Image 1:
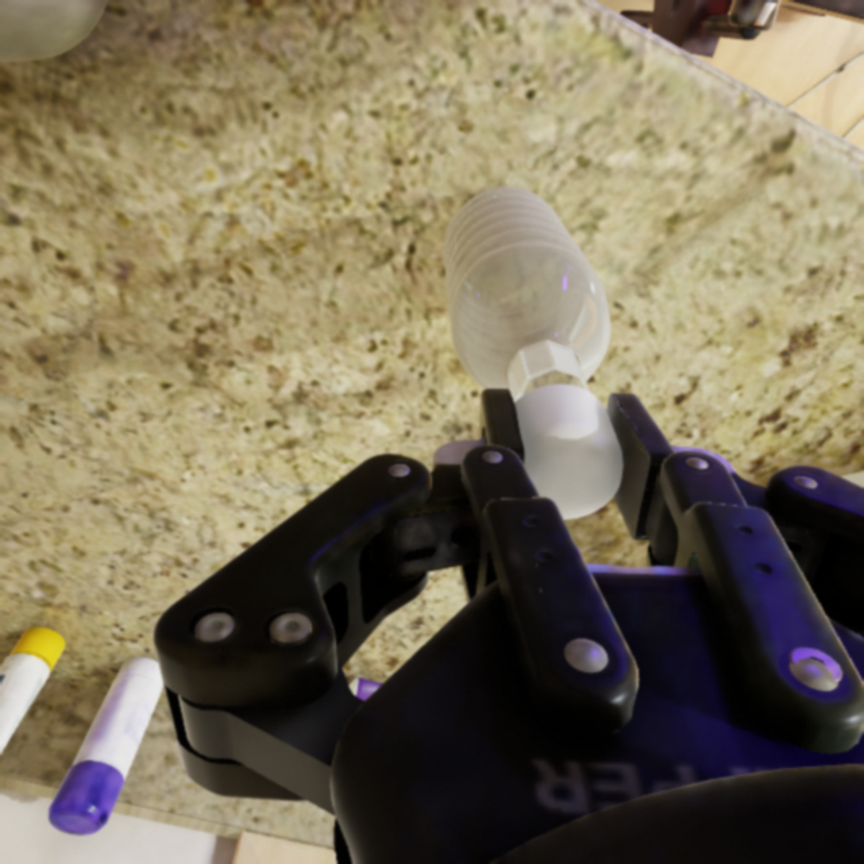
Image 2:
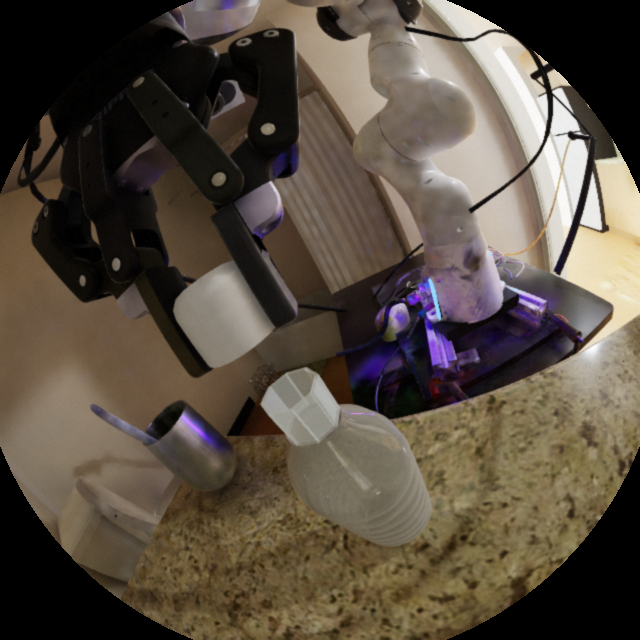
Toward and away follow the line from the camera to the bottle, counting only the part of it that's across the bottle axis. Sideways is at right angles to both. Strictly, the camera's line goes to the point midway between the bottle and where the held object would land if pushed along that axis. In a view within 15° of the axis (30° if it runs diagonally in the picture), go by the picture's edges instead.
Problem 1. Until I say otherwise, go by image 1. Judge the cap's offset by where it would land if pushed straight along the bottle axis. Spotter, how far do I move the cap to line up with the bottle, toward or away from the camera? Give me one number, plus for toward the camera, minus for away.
-4.2 mm

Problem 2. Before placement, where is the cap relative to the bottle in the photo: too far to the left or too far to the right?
It's too far to the left.
